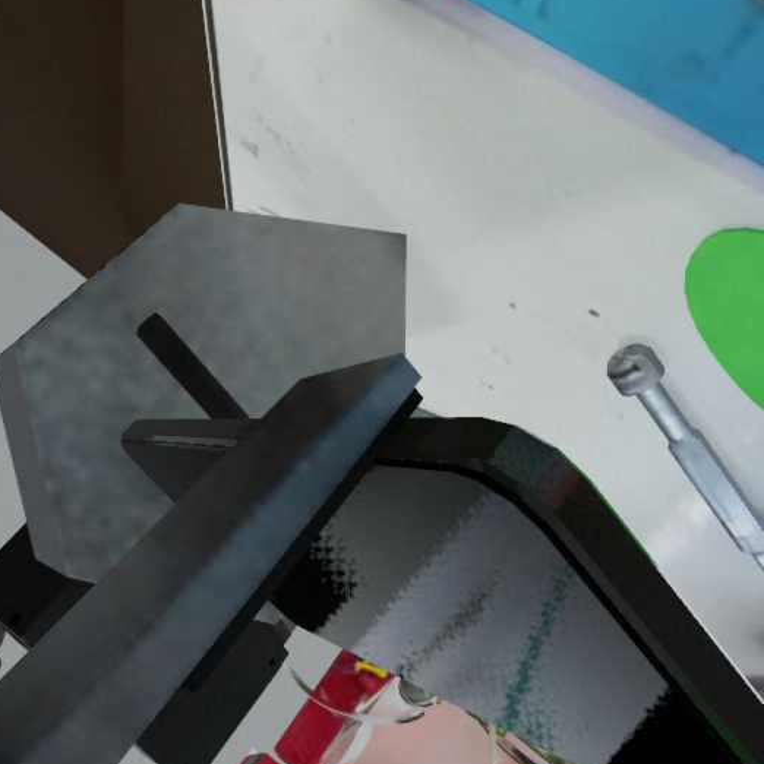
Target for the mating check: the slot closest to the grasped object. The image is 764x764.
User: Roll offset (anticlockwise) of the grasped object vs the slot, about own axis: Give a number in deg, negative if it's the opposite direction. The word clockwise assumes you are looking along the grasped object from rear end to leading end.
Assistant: 1
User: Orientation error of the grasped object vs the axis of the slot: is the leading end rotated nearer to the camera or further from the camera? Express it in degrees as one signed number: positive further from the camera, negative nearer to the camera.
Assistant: 1
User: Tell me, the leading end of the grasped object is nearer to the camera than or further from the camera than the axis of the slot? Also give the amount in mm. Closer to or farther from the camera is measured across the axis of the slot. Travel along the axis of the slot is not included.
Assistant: 12.4 mm nearer
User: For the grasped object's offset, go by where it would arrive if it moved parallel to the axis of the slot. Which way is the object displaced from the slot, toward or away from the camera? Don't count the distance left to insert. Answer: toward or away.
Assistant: toward
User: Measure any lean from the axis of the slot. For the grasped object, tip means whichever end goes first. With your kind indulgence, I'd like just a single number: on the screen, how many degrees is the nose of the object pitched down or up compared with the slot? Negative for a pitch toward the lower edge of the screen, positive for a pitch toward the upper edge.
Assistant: +2°
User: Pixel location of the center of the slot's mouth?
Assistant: (228, 415)
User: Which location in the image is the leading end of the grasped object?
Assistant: (213, 524)
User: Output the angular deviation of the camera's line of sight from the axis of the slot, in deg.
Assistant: 22
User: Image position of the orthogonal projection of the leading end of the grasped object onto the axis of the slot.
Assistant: (256, 411)
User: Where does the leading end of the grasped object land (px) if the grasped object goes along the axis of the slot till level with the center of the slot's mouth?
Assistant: (186, 519)
